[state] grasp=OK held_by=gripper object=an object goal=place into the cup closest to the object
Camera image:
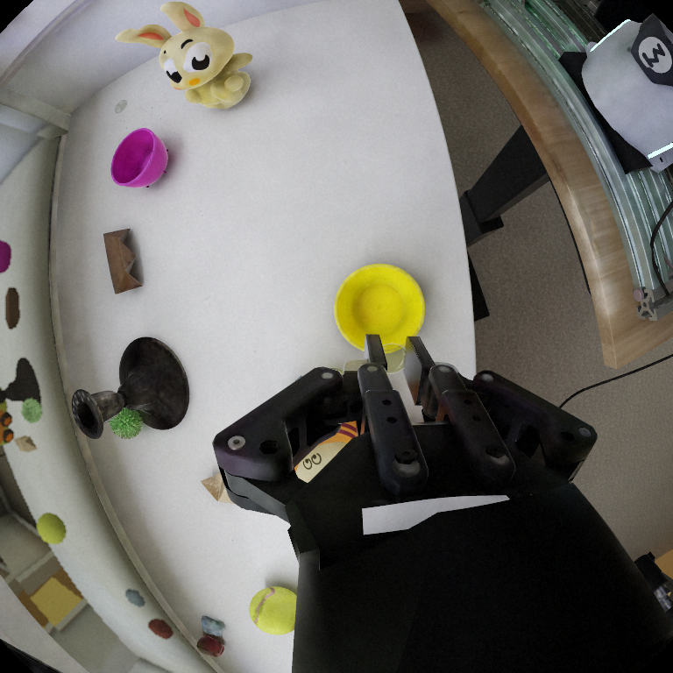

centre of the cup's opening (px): (379,309)
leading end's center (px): (389,356)
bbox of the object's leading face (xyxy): [372, 341, 406, 370]
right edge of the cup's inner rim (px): (422,309)
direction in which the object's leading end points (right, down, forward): [0.01, -0.53, 0.85]
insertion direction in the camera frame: [0.13, -0.13, 0.98]
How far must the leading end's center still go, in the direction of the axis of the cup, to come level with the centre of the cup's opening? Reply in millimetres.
Unclear when looking along the axis: roughly 15 to 36 mm. A look from the side would help.
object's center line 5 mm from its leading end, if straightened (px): (390,358)
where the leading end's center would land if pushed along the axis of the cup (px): (388,348)
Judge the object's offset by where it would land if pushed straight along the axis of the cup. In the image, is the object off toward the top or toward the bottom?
Bottom
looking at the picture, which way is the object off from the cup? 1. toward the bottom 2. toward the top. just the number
1
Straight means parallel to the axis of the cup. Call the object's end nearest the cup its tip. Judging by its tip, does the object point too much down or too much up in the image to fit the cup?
up
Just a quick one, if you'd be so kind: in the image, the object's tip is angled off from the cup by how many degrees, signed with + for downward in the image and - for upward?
-24.3°
